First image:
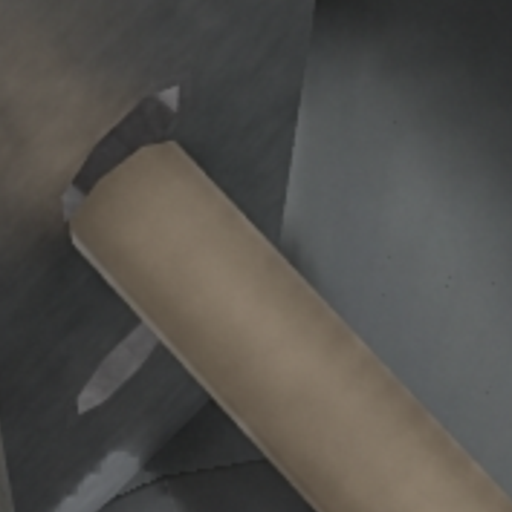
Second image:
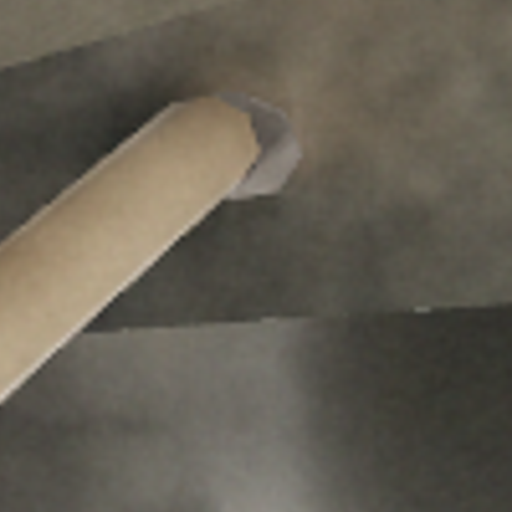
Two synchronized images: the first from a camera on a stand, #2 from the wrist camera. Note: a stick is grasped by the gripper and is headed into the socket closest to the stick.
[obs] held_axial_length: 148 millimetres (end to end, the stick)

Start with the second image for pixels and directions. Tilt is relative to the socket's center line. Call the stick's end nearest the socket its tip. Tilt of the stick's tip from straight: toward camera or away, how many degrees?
Away, 6°
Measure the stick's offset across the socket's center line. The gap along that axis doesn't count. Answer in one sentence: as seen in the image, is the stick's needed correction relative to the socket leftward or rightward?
Its needed correction is rightward.
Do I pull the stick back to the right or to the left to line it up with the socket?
right
